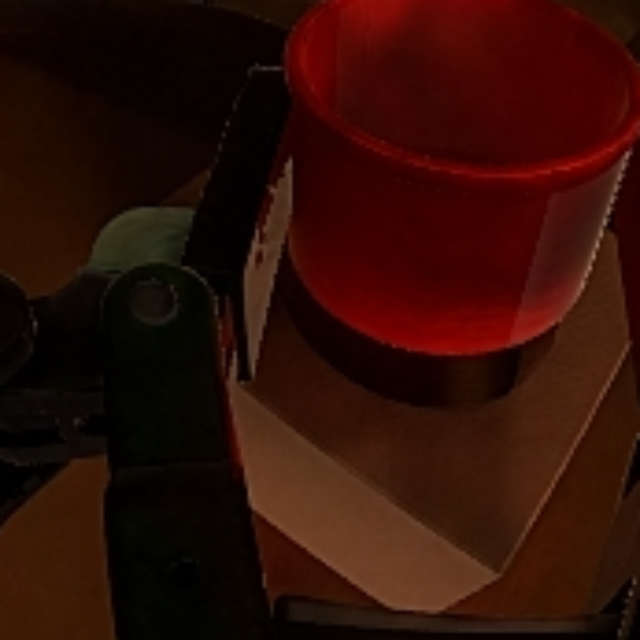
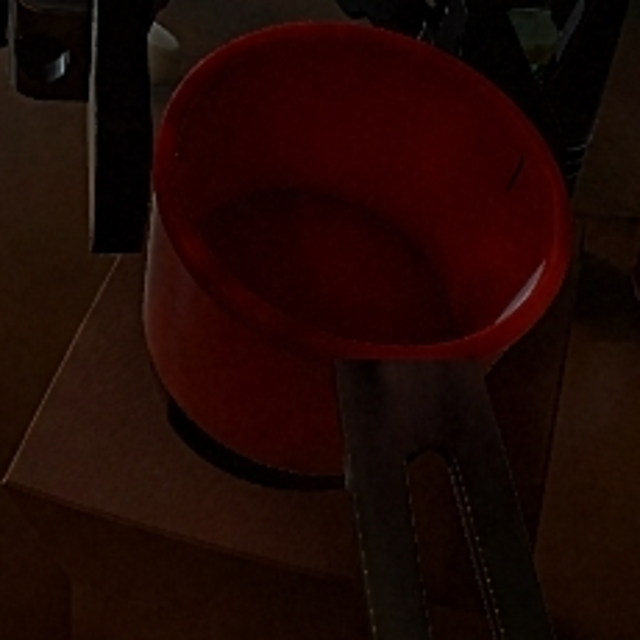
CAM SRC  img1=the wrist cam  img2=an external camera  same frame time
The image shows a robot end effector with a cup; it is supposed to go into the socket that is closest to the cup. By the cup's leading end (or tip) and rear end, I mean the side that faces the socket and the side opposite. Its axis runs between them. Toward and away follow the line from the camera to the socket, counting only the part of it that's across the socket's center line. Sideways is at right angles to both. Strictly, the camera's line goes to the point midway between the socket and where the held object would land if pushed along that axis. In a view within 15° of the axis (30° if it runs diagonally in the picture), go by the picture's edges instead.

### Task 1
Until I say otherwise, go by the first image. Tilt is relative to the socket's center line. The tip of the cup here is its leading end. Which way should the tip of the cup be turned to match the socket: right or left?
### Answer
Left
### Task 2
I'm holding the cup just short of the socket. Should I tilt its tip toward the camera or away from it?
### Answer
Away from the camera.
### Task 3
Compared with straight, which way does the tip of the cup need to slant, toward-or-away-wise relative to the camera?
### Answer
Away from the camera
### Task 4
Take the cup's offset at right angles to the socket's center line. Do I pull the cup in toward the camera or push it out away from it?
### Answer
Pull it in toward the camera, 1.4 mm.
